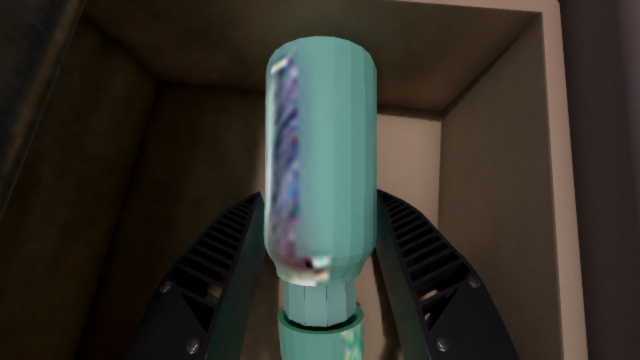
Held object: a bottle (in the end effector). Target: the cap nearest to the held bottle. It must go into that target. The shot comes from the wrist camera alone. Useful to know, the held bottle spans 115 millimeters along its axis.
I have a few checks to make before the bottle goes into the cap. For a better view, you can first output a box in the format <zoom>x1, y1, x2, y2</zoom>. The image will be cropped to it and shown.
<zoom>170, 40, 490, 360</zoom>
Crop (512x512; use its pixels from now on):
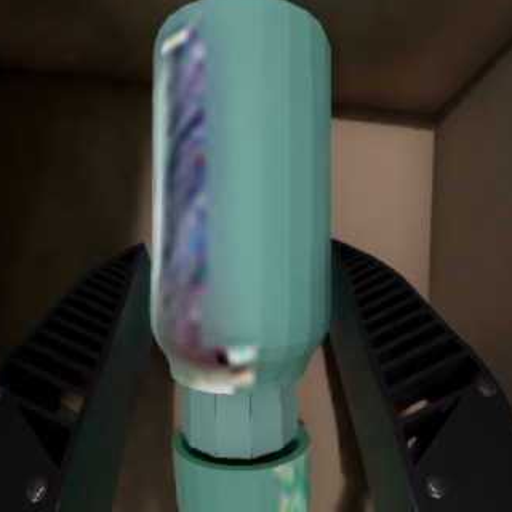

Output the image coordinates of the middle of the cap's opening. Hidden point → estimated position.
(240, 434)

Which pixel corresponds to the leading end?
(240, 423)

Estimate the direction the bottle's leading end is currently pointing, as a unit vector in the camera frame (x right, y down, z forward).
[0.02, 1.00, -0.05]

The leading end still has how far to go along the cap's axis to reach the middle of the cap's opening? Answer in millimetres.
3 mm

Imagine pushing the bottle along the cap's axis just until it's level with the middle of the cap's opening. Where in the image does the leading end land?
(240, 434)

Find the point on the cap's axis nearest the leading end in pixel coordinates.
(240, 423)

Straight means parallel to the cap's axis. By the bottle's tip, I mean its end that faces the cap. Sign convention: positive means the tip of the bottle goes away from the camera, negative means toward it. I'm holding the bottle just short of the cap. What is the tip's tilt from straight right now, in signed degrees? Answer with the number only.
7

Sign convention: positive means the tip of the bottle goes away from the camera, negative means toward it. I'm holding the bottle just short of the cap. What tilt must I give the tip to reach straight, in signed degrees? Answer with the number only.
-7
